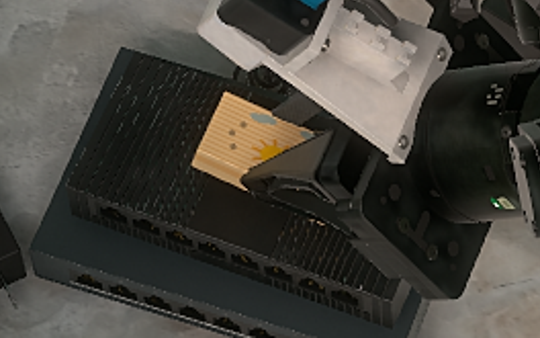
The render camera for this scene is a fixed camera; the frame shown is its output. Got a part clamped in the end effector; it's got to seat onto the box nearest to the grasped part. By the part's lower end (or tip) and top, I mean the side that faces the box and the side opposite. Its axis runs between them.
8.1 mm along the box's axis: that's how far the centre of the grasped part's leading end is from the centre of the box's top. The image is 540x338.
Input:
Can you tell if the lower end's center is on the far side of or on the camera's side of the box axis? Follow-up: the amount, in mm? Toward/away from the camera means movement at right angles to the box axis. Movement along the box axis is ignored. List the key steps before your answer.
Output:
Lower end at [271, 166], box at [260, 173]
Gap along the axis ≈ 8.1 mm
Pushed straight on, it lands at [272, 176]
Its miss has a component of 3.9 px towards the camera
Scale that way ≈ 2.21 px/mm
Offset = 3.9 / 2.21 = 1.8 mm
=> 1.8 mm to the camera's side
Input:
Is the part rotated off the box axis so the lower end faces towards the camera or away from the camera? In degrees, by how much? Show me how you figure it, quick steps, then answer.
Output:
Lower end at [271, 166]
10 mm back along its center line: [275, 156]
If it were straight, that would be at [270, 154]
The difference has a component of 2.5 px towards the camera
At about 2.23 px/mm, that's 2.5 / 2.23 = 1.1 mm
Its top leans asin(1.1 / 10) = 6° that way, so its lower end points away from the camera
=> 6 deg away
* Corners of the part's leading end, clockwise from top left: [218, 107], [350, 167], [324, 226], [190, 166]
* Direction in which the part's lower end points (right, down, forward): [-0.24, 0.44, 0.87]
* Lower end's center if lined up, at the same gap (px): [259, 163]
